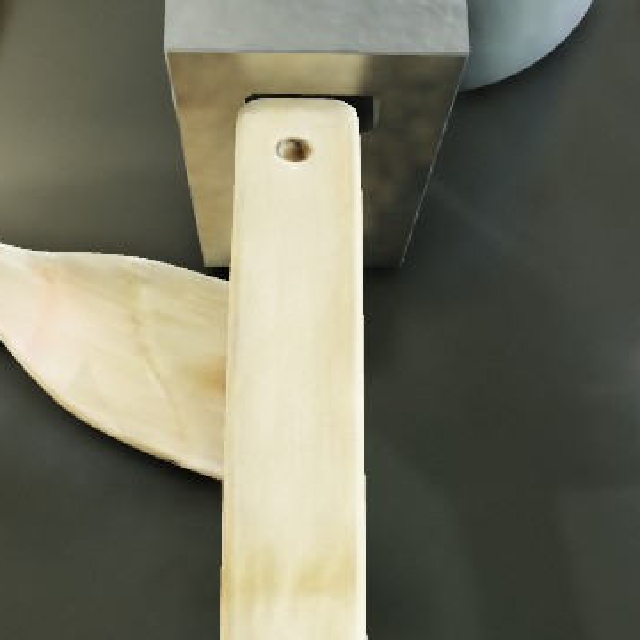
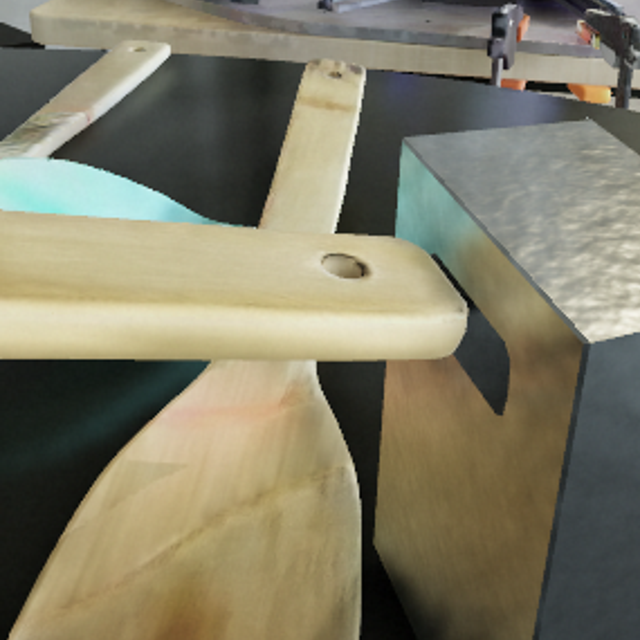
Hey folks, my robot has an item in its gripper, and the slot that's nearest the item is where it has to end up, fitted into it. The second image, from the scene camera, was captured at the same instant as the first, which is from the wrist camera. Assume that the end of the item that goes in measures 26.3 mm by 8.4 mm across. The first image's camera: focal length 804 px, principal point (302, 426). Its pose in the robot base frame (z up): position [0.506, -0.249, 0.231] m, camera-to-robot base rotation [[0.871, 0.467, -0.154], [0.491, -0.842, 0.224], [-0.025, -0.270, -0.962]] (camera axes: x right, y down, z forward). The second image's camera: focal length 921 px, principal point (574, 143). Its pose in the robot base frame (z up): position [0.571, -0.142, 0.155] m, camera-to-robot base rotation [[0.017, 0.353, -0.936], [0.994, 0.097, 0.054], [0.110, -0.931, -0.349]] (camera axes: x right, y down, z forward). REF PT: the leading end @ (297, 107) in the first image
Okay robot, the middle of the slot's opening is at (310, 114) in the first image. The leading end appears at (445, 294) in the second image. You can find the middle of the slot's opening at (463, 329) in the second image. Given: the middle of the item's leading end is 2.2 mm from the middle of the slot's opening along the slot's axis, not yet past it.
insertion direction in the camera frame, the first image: [-0.01, -0.96, 0.27]

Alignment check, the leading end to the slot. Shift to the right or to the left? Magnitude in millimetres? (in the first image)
2.8 mm right

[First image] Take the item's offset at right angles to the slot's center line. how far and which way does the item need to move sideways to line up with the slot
2.8 mm right
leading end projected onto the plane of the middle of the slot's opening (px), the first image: (297, 99)
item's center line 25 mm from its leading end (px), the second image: (282, 294)

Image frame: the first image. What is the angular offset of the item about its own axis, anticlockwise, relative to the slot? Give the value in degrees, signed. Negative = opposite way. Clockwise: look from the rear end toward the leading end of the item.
+1

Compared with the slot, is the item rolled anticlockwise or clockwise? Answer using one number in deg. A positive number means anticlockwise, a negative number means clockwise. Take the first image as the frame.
+1

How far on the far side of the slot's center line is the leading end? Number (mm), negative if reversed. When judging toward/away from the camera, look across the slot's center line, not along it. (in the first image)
-5.1

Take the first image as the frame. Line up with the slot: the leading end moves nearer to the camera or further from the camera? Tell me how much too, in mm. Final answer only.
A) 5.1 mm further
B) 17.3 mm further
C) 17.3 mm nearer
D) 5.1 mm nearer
A
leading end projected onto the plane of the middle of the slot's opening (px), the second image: (458, 291)

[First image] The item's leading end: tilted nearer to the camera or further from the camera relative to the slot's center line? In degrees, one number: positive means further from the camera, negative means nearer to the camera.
+11

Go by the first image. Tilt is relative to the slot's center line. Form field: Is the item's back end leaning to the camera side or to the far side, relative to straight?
The back end leans 11° to the camera side.
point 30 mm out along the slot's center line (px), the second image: (263, 372)
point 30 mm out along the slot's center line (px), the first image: (312, 234)
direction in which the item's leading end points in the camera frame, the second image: [0.82, 0.09, 0.57]
